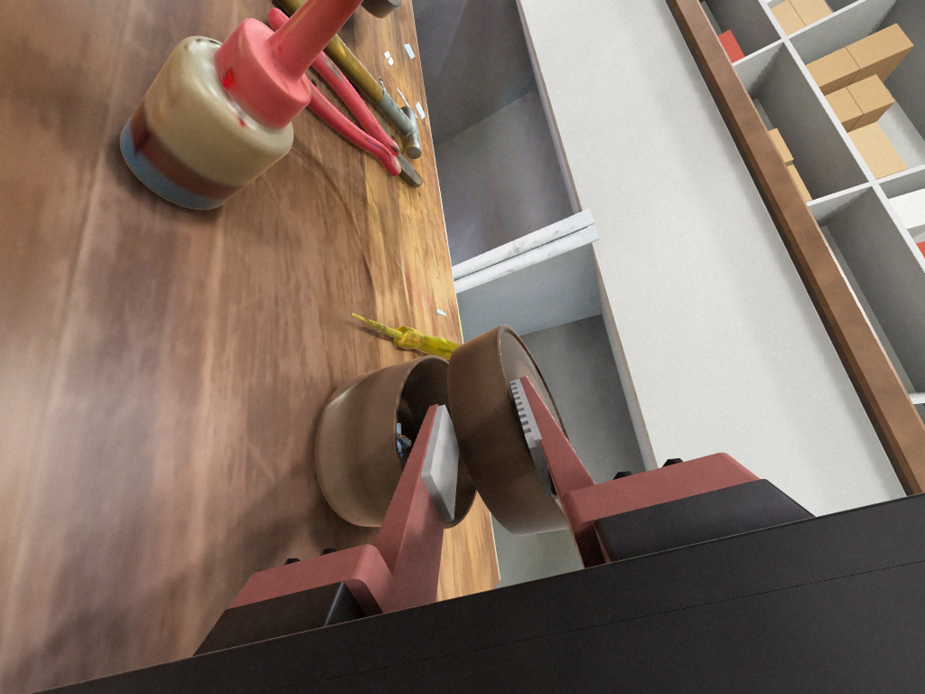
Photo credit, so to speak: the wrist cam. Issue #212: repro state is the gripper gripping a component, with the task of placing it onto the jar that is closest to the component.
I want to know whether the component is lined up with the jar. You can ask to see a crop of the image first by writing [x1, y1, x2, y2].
[260, 260, 600, 600]
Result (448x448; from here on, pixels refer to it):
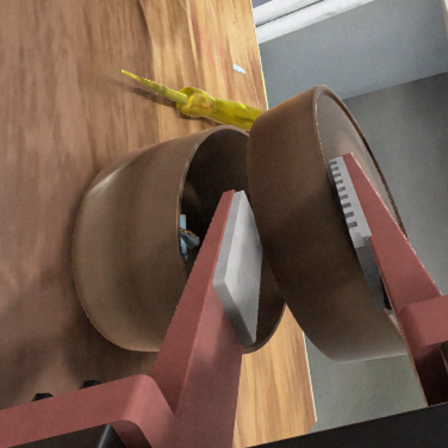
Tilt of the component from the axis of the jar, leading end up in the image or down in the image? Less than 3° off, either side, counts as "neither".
Down
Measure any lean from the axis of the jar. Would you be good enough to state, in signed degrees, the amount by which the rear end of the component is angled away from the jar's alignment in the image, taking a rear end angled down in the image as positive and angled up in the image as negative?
-10°
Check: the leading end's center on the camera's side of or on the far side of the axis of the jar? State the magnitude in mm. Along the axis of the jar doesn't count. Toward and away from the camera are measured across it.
Camera's side, 6.1 mm
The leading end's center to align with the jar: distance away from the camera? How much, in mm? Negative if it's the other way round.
+6.1
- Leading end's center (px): (313, 221)
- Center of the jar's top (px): (247, 229)
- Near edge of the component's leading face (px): (256, 230)
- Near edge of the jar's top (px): (177, 238)
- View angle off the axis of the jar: 60°
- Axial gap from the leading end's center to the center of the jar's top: 34.3 mm
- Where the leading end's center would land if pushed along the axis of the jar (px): (240, 232)
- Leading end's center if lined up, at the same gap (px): (318, 218)
